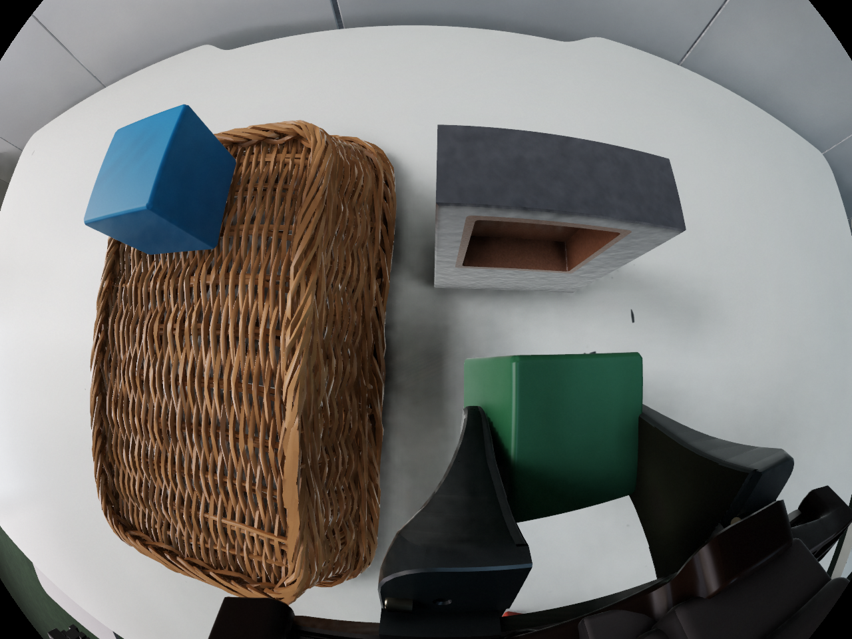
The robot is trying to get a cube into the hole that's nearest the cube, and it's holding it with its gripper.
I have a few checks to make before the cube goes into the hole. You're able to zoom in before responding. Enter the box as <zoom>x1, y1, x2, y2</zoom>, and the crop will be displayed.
<zoom>320, 110, 830, 620</zoom>
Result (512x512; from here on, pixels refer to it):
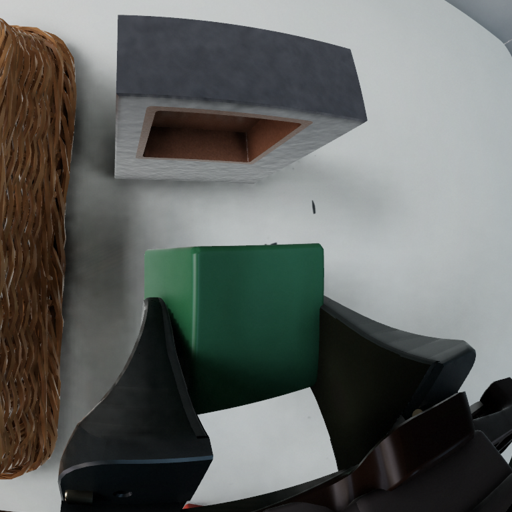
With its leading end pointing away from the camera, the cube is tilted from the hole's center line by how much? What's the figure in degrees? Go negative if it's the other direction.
-1
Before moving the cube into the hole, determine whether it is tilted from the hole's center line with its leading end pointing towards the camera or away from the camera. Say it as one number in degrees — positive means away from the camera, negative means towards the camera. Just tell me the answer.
-1
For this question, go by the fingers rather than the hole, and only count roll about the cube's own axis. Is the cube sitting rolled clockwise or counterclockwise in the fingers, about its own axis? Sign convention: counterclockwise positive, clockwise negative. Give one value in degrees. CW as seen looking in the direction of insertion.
-9
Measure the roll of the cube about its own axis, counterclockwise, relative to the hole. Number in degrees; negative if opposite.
-11
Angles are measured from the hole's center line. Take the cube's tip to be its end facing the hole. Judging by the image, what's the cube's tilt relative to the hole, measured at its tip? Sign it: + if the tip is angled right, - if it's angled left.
-2°
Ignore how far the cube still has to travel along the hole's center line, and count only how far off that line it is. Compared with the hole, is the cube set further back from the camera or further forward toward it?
Further forward
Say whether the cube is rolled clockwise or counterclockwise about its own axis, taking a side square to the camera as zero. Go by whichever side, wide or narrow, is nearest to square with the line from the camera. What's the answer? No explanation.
Clockwise
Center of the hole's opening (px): [213, 141]
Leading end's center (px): [227, 247]
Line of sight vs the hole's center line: 71 degrees
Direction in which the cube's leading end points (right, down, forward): [0.00, -0.99, 0.13]
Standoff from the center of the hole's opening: 41 mm
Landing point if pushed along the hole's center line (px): [224, 136]
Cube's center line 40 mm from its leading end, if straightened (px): [222, 356]
